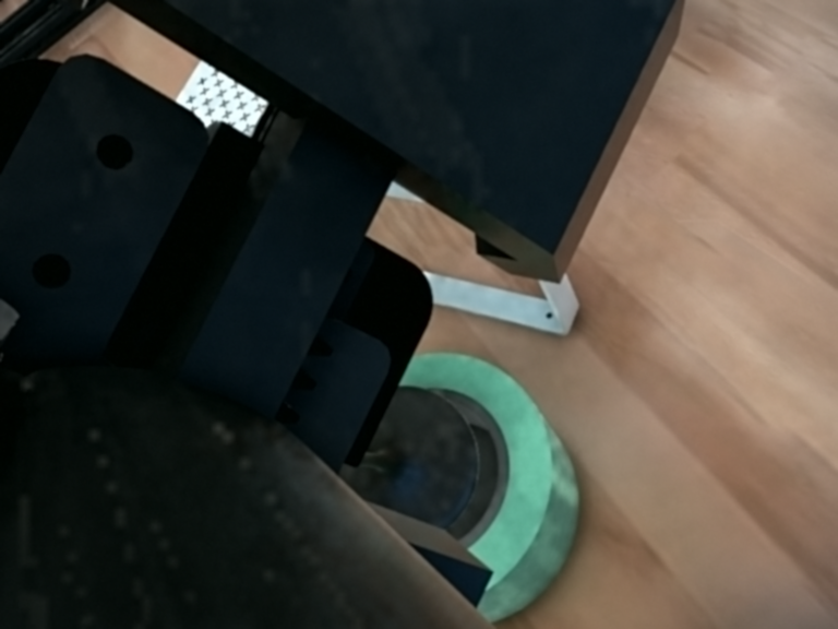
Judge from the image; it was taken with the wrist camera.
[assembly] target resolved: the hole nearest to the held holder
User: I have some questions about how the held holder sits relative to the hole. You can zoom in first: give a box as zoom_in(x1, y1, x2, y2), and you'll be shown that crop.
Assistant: zoom_in(290, 359, 560, 629)
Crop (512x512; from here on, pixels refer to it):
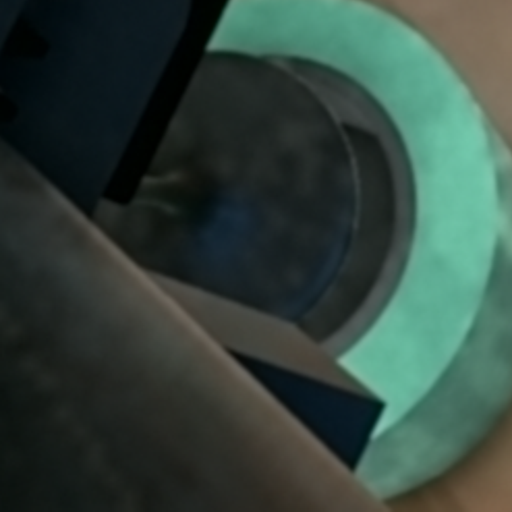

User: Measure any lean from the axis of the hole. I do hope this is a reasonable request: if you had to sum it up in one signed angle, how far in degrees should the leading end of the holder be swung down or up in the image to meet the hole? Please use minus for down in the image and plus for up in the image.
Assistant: -15°

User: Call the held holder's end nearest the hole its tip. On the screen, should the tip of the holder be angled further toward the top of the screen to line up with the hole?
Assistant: No

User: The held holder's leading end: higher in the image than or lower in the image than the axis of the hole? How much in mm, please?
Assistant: 1 mm higher

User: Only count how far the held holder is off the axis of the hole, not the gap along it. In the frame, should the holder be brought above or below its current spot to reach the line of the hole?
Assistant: Below

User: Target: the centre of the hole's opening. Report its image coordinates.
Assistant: (251, 214)

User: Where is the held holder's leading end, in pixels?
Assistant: (215, 197)

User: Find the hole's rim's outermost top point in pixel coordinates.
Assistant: (251, 75)

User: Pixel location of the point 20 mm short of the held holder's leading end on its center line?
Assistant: (189, 194)

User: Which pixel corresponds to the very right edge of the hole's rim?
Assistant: (395, 198)

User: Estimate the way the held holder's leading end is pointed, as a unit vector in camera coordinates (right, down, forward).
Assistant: [0.27, 0.21, 0.94]

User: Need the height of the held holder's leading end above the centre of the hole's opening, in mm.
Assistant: 13

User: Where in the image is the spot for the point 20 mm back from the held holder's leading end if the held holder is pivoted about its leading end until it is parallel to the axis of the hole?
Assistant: (181, 172)

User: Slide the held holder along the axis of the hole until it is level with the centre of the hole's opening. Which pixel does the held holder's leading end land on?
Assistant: (235, 211)

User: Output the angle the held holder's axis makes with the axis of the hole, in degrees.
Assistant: 16
